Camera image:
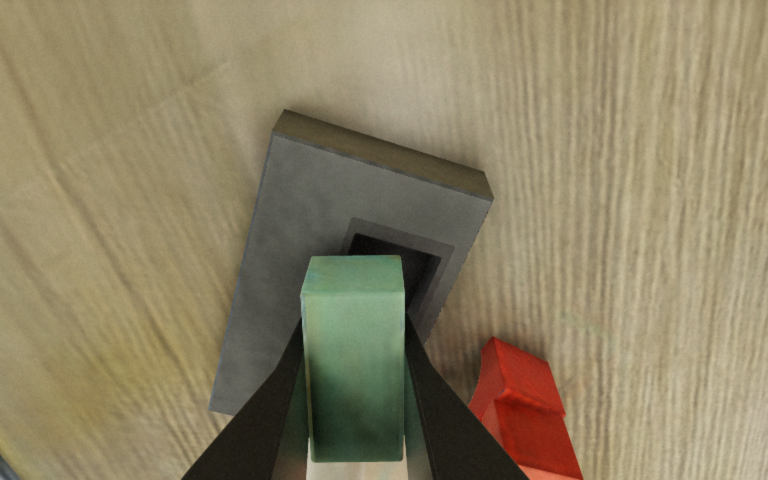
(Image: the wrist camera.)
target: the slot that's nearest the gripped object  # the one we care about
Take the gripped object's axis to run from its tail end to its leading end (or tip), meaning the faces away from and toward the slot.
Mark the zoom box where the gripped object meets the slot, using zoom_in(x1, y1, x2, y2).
zoom_in(180, 130, 510, 460)
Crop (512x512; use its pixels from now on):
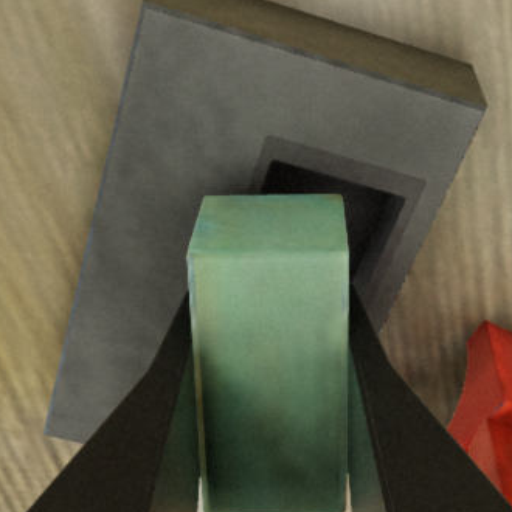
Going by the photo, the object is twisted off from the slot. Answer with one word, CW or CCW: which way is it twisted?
CCW
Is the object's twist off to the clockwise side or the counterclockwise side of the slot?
counterclockwise
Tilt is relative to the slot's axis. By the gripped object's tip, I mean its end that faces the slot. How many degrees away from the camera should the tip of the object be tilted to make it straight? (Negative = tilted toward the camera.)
-11°
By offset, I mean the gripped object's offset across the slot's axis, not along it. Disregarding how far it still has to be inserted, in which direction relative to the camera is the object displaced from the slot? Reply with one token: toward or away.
away
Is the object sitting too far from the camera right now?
Yes
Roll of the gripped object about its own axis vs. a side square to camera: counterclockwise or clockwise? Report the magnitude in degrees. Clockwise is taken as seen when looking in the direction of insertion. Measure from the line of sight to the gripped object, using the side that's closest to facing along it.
Counterclockwise, 5 deg
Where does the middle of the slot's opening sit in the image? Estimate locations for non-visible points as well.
[297, 286]
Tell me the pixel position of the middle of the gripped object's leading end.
[276, 319]
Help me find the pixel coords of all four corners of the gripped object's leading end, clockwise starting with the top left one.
[203, 194], [342, 192], [341, 431], [216, 433]
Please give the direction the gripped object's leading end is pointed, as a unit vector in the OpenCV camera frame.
[-0.01, -0.33, 0.94]
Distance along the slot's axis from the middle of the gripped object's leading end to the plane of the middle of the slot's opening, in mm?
9 mm
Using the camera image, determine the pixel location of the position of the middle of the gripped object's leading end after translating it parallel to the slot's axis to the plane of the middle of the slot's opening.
[278, 294]
